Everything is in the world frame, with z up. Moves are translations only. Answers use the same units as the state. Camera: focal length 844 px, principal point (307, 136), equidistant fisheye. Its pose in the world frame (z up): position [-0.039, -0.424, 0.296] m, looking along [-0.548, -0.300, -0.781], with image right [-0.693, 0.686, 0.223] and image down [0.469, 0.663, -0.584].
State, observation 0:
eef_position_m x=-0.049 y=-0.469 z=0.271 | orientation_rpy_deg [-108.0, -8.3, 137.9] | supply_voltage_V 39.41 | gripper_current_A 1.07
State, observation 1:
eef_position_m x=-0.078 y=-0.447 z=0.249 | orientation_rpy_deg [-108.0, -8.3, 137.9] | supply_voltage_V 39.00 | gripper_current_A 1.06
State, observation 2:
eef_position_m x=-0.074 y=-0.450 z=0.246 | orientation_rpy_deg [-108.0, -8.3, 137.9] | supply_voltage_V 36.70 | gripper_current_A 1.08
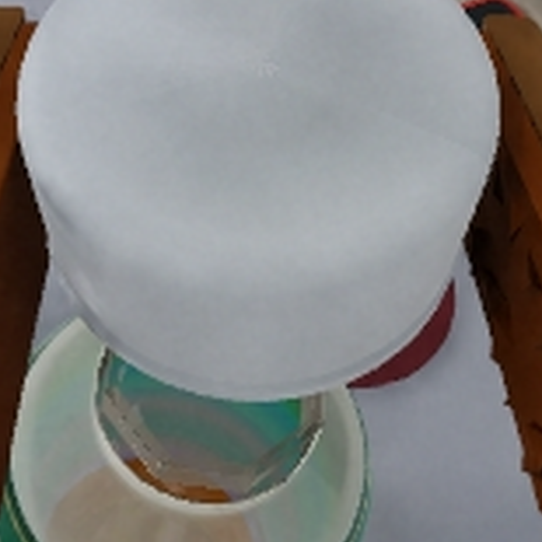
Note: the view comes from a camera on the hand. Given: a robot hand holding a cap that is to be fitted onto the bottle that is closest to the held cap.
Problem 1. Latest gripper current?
1.08 A
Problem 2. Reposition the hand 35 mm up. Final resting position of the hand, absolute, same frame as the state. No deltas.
x=-0.074 y=-0.450 z=0.281
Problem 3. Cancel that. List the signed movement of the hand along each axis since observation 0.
x=-0.025 y=0.019 z=-0.025
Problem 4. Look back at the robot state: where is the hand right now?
x=-0.074 y=-0.450 z=0.246
